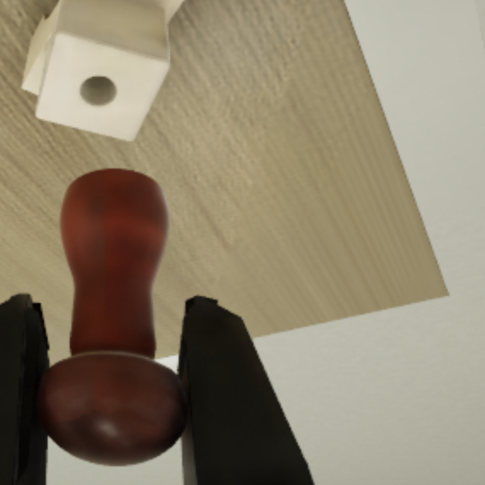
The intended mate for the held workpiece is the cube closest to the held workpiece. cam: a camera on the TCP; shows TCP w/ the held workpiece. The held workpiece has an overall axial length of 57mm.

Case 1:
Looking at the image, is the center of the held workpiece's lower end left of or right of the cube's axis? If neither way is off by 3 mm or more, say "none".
right
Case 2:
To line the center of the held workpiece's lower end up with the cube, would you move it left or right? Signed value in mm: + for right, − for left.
-5
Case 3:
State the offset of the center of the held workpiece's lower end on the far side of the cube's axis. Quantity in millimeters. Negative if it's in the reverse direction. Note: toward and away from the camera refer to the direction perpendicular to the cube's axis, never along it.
5
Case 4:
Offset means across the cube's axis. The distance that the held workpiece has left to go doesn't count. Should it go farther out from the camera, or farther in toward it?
Farther in toward the camera, 5 mm.
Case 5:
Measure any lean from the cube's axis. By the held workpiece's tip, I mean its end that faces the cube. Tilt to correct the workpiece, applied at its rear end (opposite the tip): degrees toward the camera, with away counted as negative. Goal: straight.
6°
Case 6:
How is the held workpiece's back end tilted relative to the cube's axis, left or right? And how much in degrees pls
0°
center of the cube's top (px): (98, 93)
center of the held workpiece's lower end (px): (114, 198)
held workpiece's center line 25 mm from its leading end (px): (113, 295)
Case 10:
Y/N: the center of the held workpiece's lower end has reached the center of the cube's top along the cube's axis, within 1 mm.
no
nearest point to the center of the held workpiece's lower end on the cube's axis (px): (93, 182)
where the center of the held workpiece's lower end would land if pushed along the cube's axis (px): (116, 109)
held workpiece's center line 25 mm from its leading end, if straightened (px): (112, 289)
